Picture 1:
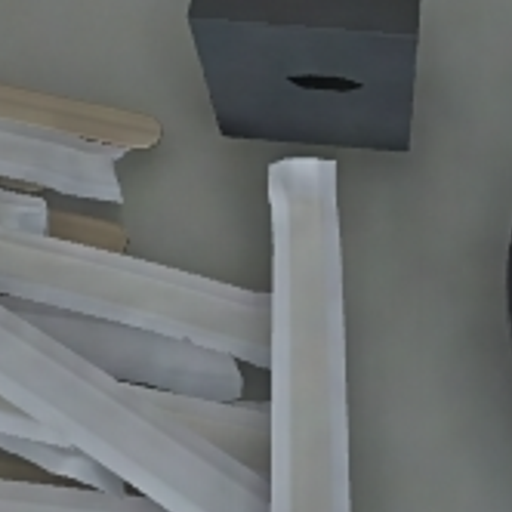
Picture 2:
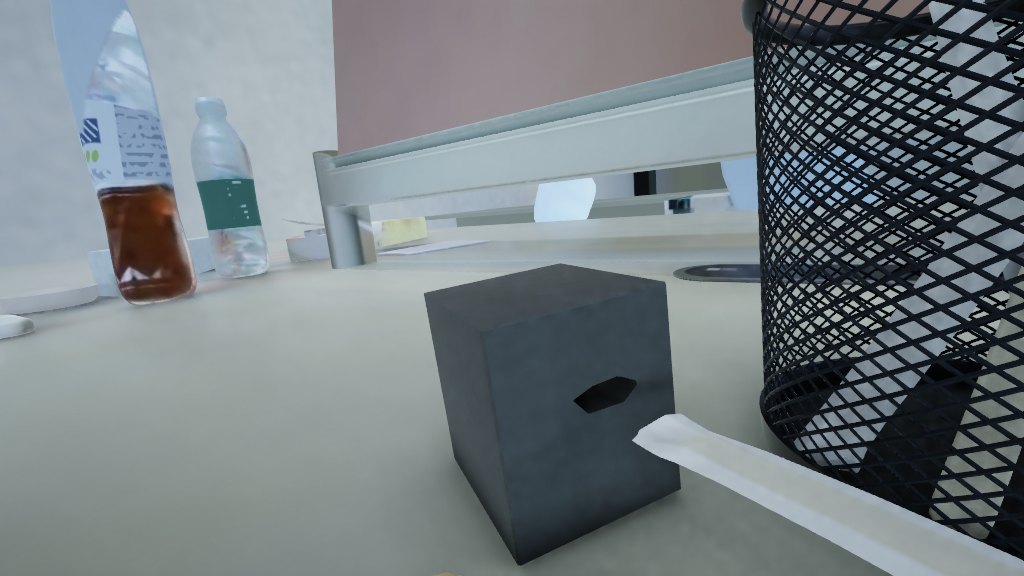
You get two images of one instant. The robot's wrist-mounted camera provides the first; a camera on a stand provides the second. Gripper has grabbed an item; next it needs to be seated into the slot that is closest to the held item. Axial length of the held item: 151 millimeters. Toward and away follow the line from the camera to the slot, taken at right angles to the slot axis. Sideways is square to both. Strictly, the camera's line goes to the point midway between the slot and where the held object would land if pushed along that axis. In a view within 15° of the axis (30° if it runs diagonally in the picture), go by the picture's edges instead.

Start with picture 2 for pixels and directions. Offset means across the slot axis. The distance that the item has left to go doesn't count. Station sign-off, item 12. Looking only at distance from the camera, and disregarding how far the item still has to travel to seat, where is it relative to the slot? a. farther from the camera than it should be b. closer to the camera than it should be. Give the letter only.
b
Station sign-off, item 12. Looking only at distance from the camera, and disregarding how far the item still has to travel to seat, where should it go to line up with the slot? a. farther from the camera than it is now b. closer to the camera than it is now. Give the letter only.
a
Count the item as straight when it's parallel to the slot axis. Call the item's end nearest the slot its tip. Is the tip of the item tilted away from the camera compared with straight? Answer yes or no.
no
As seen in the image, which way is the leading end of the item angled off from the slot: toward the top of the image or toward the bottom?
bottom
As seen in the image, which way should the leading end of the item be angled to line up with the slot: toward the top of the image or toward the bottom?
top
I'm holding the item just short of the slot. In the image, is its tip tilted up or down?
Down
